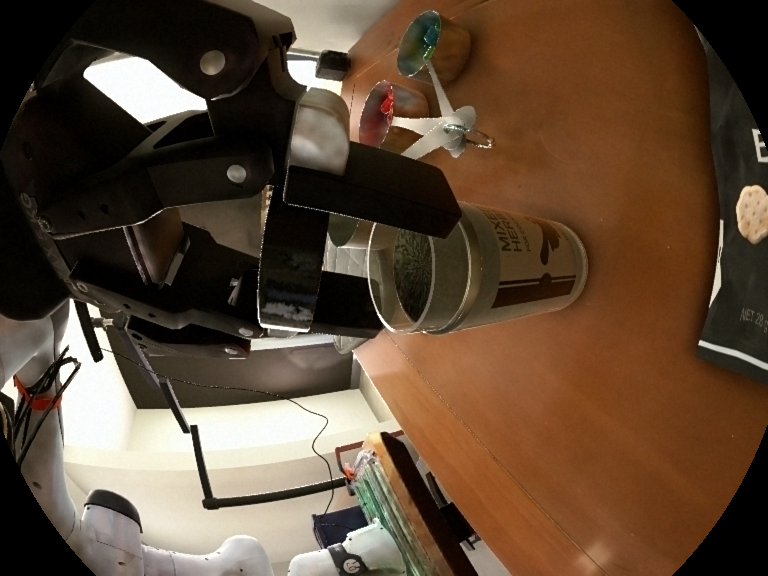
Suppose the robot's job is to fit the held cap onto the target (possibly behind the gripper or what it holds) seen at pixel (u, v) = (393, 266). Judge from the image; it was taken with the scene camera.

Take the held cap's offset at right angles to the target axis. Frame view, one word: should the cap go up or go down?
down
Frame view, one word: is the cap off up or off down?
up
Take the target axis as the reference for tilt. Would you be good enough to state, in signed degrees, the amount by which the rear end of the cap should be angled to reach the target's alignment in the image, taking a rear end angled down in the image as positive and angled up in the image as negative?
+8.5°
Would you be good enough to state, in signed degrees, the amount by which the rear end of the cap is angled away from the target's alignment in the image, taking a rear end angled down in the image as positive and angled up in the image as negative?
-8.5°
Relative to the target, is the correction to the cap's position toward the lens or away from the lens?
Toward the lens
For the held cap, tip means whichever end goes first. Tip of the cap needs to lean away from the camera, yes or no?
Yes
